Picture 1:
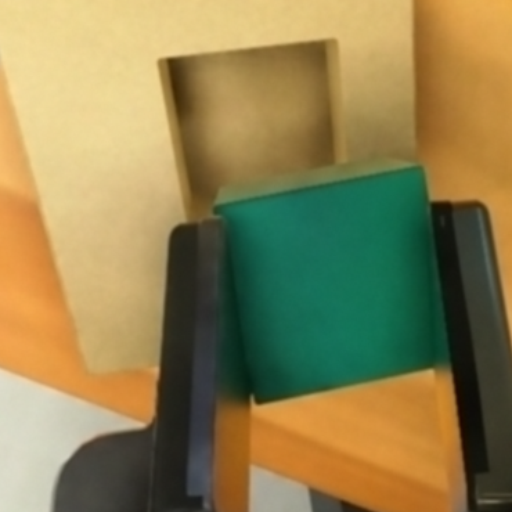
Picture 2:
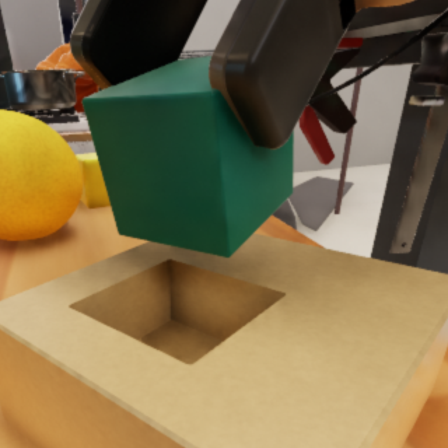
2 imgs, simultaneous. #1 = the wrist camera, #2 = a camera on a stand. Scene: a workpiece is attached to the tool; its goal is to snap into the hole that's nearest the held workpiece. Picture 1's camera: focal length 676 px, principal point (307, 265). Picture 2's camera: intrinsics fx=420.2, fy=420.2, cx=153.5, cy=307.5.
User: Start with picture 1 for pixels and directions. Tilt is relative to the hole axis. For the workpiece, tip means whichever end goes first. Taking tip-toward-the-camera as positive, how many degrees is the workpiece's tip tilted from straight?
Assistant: -12.5 degrees
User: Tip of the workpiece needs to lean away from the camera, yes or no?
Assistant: No
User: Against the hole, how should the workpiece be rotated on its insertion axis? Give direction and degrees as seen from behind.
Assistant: Clockwise 3.6°
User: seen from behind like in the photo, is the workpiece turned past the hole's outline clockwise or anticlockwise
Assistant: anticlockwise
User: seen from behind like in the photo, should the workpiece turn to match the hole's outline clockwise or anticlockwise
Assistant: clockwise
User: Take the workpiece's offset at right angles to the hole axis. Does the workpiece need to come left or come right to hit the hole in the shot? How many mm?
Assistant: Left, 5 mm
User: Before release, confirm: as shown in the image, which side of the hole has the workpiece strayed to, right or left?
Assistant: Right
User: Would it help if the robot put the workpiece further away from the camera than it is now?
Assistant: No
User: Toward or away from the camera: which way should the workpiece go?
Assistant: Toward the camera
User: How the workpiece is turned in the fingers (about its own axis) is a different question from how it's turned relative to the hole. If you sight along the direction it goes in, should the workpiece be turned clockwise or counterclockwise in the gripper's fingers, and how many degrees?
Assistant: Clockwise, 5.0 degrees
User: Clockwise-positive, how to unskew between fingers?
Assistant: +5.0°
